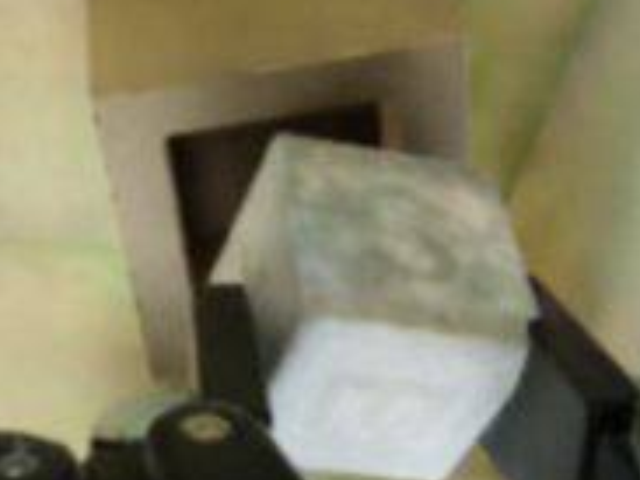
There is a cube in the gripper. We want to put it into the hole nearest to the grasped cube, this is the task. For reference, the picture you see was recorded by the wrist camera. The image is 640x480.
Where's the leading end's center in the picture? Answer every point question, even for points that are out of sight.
(342, 227)
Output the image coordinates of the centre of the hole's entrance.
(290, 210)
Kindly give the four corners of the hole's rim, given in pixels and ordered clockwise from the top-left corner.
(160, 136), (401, 96), (408, 278), (193, 311)
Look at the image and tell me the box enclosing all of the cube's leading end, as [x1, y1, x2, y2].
[204, 128, 493, 311]
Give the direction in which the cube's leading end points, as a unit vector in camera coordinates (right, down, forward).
[-0.03, -0.75, 0.66]
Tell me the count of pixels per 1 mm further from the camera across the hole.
5.6
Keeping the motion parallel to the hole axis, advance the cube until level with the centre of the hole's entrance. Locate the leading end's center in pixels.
(335, 199)
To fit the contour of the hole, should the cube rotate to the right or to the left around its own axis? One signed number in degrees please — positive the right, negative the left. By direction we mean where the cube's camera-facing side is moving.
-24
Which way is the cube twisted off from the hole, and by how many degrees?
Clockwise, 24°
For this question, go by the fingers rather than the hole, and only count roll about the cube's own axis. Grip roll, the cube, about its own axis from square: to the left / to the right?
Right
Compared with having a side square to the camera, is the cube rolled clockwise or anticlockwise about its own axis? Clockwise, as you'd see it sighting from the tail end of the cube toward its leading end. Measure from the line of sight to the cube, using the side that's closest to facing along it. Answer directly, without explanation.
Clockwise
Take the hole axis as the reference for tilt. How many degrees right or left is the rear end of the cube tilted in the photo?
2° left.
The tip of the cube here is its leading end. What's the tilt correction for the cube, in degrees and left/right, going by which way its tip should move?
2° left
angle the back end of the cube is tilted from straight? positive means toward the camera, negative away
-8°
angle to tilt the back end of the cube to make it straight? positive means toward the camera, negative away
+8°
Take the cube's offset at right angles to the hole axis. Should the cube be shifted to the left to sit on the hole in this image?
Yes
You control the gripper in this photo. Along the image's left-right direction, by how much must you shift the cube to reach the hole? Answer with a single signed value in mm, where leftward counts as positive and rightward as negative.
+6 mm
